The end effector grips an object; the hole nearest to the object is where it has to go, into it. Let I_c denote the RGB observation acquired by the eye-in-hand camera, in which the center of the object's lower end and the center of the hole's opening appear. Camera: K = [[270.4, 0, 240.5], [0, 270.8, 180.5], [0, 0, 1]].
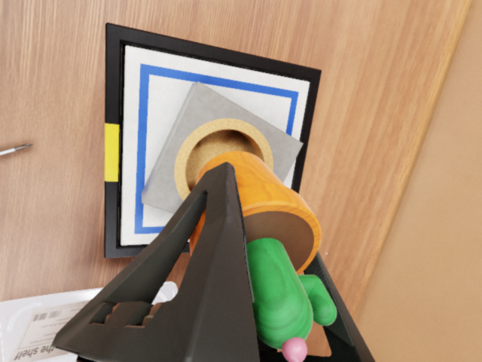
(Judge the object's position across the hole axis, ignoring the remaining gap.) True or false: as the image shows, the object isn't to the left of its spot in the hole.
True

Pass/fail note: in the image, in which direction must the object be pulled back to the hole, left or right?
Left

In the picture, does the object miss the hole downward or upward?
It misses downward in the picture.

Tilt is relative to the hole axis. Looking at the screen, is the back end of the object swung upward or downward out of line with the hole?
downward

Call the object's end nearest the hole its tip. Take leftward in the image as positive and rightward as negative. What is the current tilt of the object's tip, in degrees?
-6°
